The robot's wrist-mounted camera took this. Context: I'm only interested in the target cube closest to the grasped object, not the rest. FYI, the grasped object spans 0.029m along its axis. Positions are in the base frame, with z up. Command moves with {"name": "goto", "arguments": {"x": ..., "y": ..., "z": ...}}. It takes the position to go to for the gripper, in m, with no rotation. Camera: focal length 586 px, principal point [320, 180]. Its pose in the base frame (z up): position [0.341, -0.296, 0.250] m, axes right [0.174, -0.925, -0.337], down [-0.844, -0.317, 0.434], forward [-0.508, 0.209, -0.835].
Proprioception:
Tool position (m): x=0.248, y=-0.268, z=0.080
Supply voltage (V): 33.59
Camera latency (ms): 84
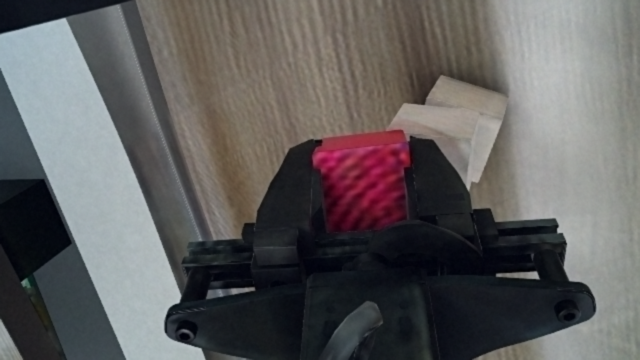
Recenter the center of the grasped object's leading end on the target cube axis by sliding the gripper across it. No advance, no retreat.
{"name": "goto", "arguments": {"x": 0.249, "y": -0.286, "z": 0.080}}
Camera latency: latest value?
84 ms
